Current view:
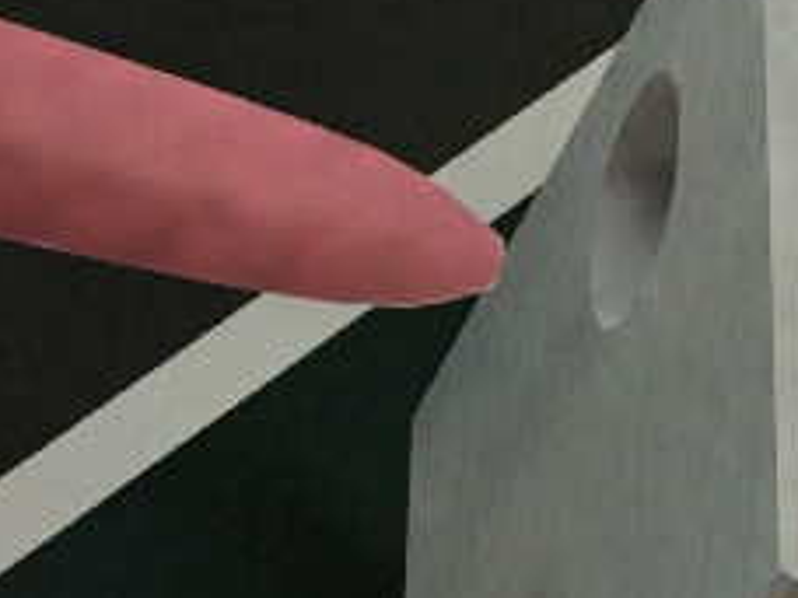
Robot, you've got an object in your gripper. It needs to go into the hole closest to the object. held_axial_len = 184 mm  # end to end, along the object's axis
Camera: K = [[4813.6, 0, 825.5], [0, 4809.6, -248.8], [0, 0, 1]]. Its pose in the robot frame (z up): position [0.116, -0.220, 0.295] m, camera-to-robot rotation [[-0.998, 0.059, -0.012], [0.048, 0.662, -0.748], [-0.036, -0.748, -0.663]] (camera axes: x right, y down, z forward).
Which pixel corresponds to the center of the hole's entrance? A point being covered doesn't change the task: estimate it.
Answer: (634, 198)
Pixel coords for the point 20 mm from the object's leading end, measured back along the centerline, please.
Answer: (135, 167)
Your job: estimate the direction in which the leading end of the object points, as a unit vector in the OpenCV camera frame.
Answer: [0.92, 0.28, 0.29]
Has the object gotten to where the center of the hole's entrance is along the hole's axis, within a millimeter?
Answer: No
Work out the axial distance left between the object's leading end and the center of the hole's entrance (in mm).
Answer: 7.4 mm
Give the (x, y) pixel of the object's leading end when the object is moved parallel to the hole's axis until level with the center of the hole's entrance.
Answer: (626, 295)
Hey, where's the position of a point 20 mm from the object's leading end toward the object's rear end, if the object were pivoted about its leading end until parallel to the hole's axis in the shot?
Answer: (132, 174)
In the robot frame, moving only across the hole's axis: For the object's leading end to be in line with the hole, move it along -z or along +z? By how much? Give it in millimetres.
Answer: +z, 1.3 mm
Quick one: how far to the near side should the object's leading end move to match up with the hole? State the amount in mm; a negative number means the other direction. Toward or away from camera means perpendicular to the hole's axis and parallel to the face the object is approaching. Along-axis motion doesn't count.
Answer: -3.2
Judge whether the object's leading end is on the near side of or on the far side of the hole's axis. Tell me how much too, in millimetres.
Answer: Near side, 3.2 mm
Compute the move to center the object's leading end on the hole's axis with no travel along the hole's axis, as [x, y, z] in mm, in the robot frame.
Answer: [-0.6, -5.9, 1.3]
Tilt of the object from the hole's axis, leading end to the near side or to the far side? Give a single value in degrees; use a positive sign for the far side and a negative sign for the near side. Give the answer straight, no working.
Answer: 0
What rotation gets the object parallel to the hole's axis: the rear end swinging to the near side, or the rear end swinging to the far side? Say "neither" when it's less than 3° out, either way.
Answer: neither
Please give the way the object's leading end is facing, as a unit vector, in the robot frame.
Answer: [-0.90, 0.02, -0.43]
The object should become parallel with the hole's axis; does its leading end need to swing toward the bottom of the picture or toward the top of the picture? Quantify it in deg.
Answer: Up, 1°
